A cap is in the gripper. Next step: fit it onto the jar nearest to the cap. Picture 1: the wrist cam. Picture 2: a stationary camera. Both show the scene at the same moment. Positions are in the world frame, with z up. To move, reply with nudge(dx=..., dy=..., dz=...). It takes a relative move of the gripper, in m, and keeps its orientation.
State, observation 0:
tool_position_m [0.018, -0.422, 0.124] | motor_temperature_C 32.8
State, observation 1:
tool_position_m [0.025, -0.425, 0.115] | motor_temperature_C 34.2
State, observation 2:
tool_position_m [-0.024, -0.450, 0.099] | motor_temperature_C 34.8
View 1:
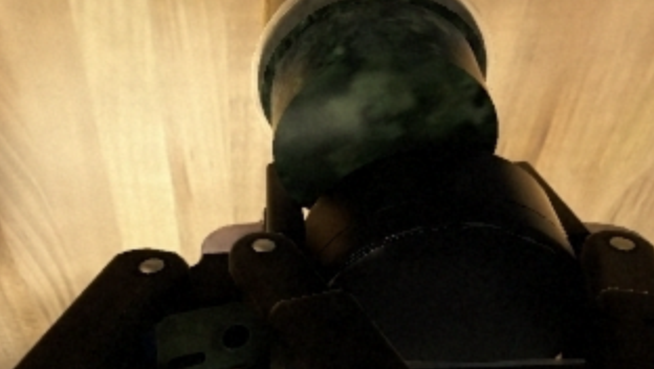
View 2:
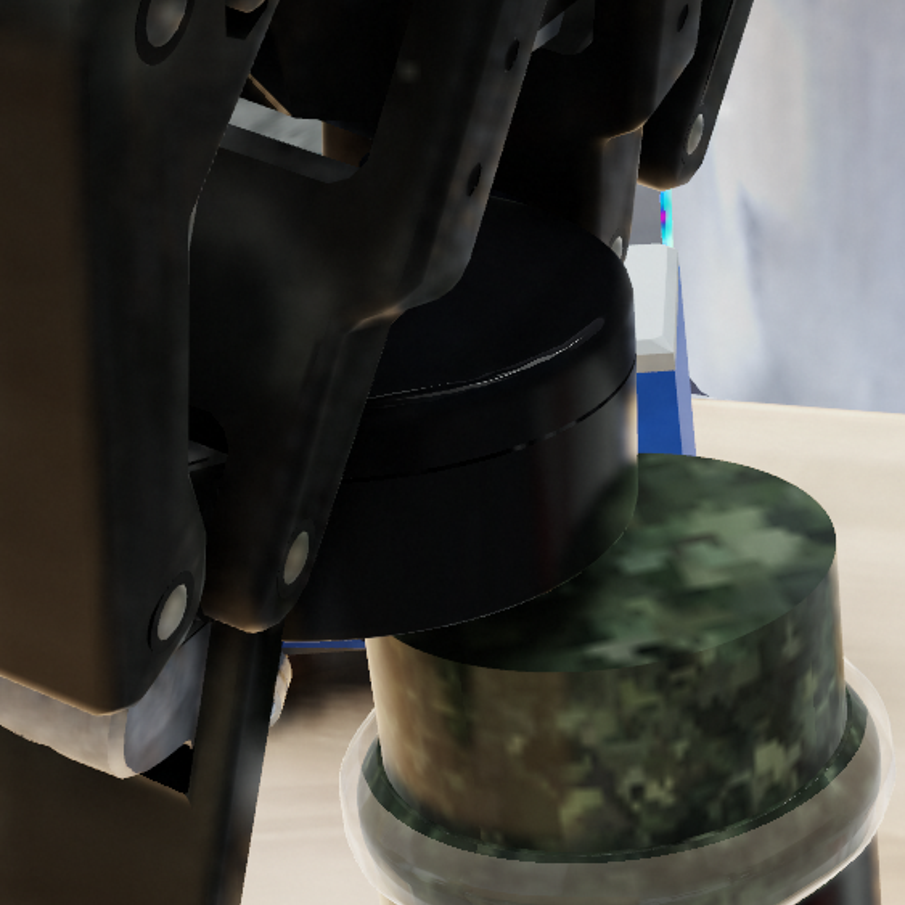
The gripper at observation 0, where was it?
[0.018, -0.422, 0.124]
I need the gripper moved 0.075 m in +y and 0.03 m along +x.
nudge(dx=0.030, dy=0.075, dz=0.000)
